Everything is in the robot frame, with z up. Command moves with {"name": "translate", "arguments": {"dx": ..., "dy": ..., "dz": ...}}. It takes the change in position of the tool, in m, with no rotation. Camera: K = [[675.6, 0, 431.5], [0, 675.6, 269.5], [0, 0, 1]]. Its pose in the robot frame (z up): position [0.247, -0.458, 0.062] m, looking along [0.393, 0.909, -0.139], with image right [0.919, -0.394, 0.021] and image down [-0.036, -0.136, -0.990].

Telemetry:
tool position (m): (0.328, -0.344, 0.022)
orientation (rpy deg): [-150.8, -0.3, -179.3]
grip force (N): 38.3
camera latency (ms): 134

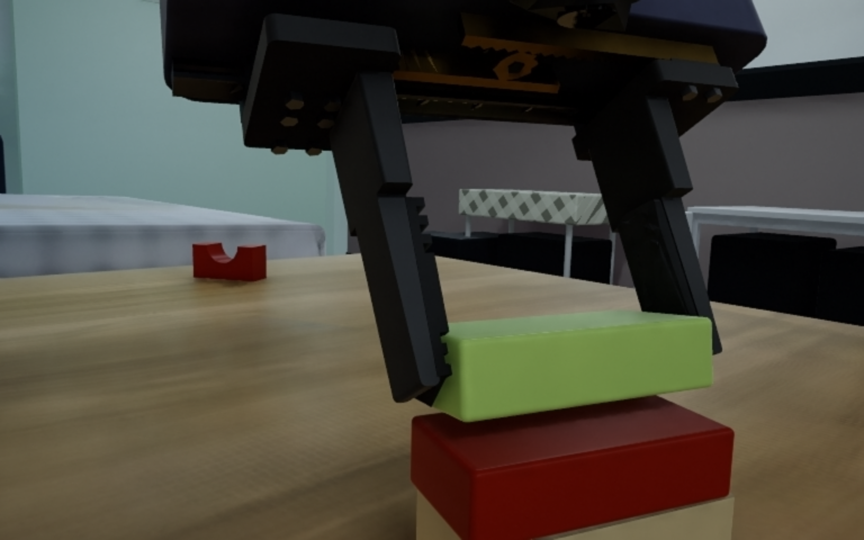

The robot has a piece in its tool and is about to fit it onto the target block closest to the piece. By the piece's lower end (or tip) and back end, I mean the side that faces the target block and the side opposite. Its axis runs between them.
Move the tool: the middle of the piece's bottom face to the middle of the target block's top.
{"name": "translate", "arguments": {"dx": -0.001, "dy": -0.007, "dz": -0.004}}
